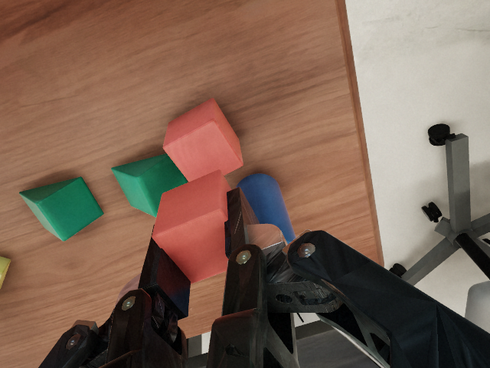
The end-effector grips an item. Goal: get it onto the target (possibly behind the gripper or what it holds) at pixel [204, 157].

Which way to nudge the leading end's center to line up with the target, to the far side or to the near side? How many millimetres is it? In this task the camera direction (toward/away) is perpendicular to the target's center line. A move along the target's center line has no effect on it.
11.9 mm to the near side

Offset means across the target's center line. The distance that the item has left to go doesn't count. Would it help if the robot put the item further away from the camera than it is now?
No

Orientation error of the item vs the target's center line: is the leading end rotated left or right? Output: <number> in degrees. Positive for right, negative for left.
1

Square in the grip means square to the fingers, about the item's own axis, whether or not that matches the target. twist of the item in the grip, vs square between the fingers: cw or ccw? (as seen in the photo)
cw

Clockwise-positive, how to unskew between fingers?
-2°

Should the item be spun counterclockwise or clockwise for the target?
Counterclockwise

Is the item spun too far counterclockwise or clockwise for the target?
Clockwise

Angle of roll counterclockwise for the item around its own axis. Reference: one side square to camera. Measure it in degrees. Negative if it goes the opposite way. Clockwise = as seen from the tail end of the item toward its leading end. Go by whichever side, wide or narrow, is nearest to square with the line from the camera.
27

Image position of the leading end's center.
(205, 205)

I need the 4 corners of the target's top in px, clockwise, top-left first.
(161, 147), (214, 118), (244, 165), (195, 191)

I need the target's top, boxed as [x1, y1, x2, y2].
[161, 118, 244, 191]

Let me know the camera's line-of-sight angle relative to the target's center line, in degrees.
29

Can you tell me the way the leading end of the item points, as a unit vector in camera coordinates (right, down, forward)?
[-0.09, -0.54, 0.84]

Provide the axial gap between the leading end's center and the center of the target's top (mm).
23.6

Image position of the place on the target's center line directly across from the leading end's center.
(204, 183)

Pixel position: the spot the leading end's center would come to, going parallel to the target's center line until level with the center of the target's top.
(205, 177)
